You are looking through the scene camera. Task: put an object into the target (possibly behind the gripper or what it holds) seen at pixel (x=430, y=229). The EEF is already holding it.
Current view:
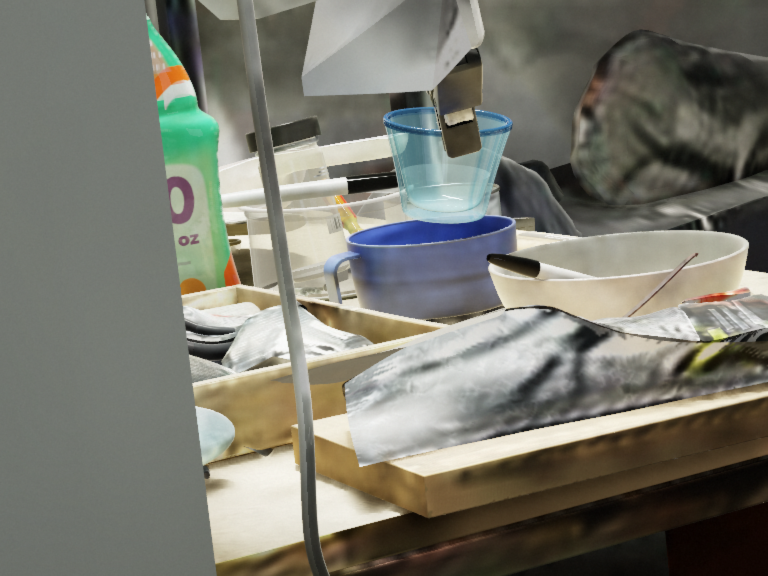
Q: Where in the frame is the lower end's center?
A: [443, 215]

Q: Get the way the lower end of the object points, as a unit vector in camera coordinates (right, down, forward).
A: [-0.03, 0.97, 0.25]

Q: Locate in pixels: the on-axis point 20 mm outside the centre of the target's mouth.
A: [427, 198]

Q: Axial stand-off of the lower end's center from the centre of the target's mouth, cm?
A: 0.7 cm

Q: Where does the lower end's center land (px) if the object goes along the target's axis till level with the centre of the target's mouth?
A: [445, 225]

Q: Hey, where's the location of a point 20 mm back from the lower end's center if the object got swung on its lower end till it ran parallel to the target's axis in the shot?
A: [440, 183]

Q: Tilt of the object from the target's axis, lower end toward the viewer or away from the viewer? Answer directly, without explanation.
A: away

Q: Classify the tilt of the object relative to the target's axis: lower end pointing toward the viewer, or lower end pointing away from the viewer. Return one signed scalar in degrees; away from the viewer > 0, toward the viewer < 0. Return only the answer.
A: +4.7

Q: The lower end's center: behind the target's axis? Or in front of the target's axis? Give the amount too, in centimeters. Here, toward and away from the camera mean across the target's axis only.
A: Hard to tell from this view: somewhere between 0.3 cm in front and 1.5 cm behind. I'd look again from closer, or from another side.

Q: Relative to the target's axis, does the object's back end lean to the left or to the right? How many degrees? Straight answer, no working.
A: 8.1 degrees right

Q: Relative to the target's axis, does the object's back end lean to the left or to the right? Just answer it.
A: right

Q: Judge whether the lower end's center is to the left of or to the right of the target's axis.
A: right

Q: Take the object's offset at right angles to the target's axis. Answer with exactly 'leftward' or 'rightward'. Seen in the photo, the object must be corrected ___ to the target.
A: leftward
